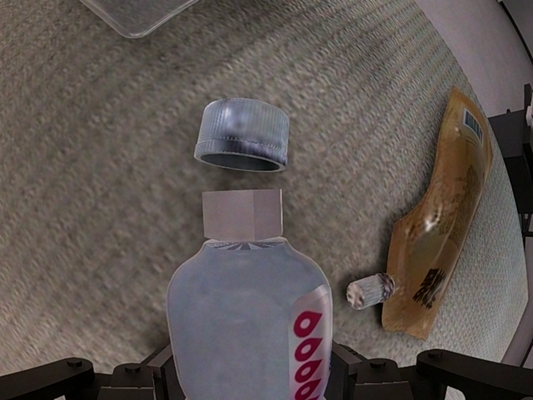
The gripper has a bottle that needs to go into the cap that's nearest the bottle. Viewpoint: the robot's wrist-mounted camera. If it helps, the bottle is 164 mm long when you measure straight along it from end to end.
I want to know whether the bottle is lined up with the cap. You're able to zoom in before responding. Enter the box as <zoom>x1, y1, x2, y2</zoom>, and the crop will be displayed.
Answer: <zoom>70, 70, 400, 400</zoom>
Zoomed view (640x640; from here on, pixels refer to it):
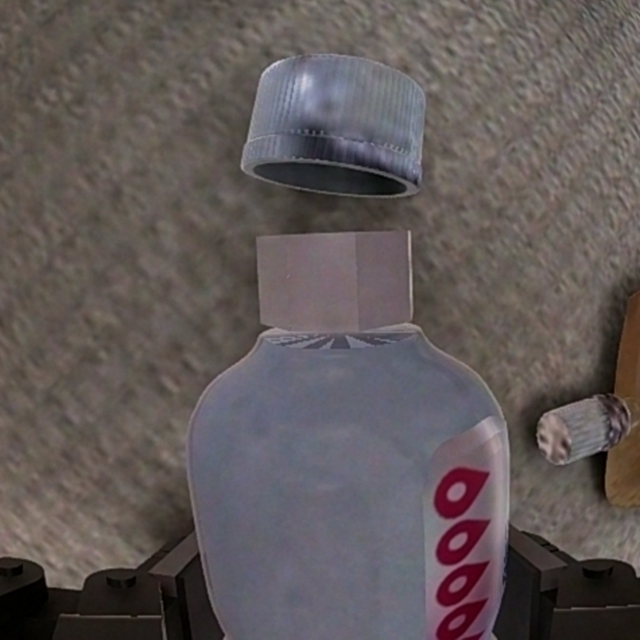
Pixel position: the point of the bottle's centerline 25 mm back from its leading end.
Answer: [341, 384]
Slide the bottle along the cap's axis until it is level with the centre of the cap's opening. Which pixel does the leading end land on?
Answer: [343, 177]
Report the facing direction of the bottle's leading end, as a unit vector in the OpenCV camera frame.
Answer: [-0.03, -1.00, -0.04]
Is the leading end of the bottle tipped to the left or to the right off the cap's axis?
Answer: left
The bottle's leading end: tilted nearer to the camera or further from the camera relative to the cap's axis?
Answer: nearer
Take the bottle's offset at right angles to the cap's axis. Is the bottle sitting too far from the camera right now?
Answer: No
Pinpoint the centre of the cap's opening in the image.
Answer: [330, 180]
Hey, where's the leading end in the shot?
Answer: [335, 233]
